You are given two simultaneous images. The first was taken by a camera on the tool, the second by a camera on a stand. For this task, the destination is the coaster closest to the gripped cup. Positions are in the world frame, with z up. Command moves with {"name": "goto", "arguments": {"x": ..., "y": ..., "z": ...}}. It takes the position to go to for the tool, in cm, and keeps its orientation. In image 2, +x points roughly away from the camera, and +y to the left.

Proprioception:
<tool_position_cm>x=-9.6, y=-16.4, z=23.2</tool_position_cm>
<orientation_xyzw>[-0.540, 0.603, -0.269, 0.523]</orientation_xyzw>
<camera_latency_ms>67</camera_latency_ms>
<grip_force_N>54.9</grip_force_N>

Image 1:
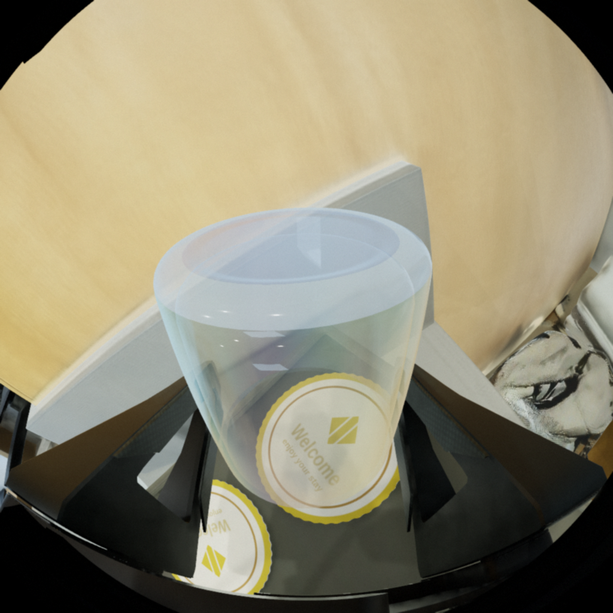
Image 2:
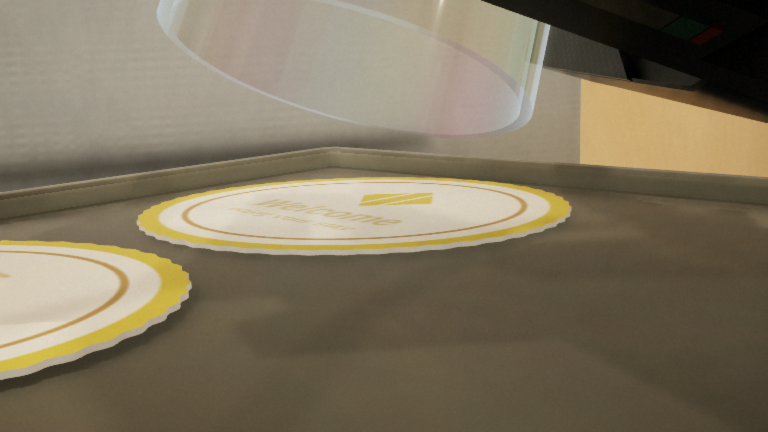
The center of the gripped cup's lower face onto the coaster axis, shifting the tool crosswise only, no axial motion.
{"name": "goto", "arguments": {"x": -9.9, "y": -16.5, "z": 23.2}}

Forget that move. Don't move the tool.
{"name": "goto", "arguments": {"x": -9.6, "y": -16.4, "z": 23.2}}

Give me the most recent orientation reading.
[-0.540, 0.603, -0.269, 0.523]
